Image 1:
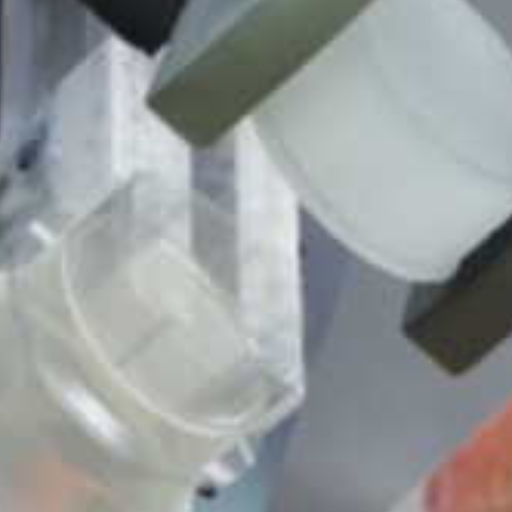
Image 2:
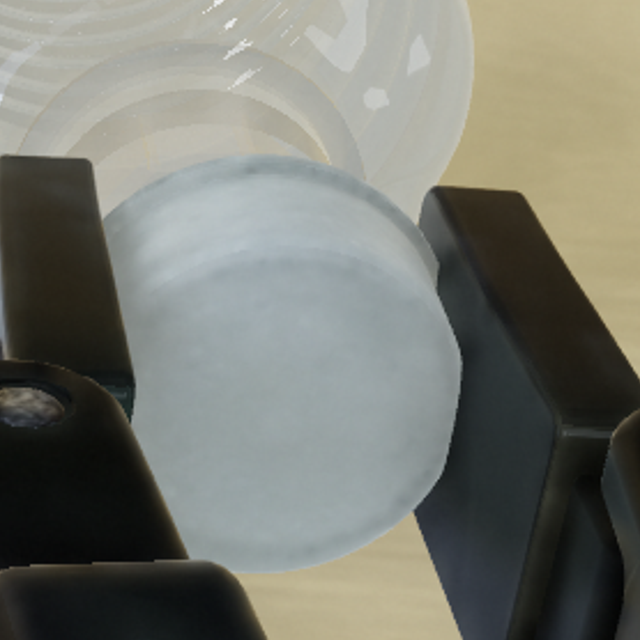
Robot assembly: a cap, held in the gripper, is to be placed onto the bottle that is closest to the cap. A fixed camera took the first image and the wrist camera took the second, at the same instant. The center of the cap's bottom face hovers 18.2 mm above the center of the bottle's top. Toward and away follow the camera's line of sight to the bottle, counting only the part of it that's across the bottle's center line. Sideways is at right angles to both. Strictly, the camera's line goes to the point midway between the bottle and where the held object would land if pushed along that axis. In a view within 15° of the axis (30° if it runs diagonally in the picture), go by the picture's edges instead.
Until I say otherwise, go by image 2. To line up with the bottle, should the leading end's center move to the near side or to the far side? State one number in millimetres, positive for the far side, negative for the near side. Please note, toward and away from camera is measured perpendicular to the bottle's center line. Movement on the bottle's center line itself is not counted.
3.1
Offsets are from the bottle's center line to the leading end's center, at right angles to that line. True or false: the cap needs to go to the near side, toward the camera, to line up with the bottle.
False
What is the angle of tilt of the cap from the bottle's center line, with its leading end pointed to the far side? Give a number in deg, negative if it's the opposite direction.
0
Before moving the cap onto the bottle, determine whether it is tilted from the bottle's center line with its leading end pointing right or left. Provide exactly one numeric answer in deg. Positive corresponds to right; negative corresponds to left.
0
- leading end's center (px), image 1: [359, 151]
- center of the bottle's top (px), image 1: [217, 279]
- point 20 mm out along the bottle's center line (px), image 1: [359, 154]
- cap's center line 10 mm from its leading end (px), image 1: [433, 88]
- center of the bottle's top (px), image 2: [201, 270]
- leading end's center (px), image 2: [247, 335]
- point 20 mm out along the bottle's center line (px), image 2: [233, 390]
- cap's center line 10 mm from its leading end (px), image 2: [268, 403]
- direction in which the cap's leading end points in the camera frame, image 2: [-0.02, -0.44, 0.90]
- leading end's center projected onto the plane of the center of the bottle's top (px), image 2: [216, 230]
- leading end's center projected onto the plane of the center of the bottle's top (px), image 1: [231, 263]
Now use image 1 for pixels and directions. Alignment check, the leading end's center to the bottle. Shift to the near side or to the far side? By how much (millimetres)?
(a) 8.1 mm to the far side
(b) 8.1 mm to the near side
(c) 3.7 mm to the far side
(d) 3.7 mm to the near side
d
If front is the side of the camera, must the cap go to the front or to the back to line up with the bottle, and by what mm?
To the front, 3.7 mm.
